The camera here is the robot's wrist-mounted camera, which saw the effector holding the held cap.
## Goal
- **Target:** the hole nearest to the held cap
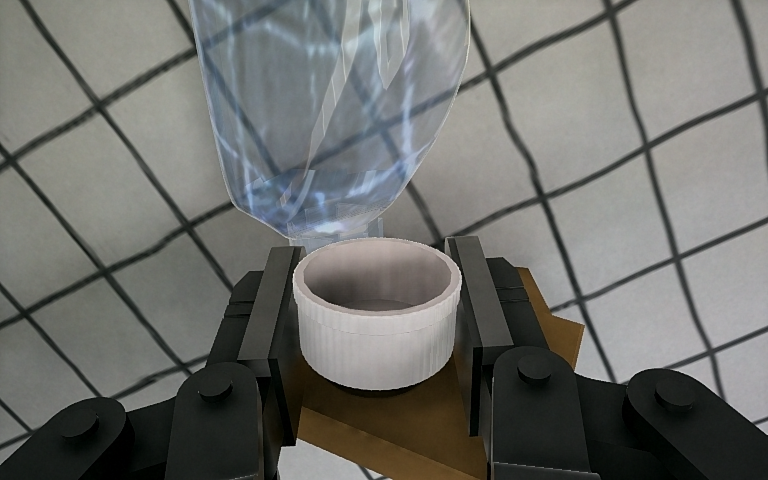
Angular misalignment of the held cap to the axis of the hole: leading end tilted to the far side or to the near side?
Near side

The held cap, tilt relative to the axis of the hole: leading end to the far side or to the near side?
Near side

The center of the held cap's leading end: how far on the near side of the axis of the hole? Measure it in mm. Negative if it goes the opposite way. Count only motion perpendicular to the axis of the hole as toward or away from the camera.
19.2

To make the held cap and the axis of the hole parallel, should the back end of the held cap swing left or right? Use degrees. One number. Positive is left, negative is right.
0

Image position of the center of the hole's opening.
(376, 345)

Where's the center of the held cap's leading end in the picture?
(377, 343)

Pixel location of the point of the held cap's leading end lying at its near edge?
(376, 394)

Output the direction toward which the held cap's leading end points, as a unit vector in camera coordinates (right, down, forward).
[-0.01, 0.91, 0.42]

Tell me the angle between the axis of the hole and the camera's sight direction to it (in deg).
41

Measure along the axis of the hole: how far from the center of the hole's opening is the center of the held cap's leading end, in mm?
23.0 mm

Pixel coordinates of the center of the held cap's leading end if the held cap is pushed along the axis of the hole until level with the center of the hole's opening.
(376, 410)
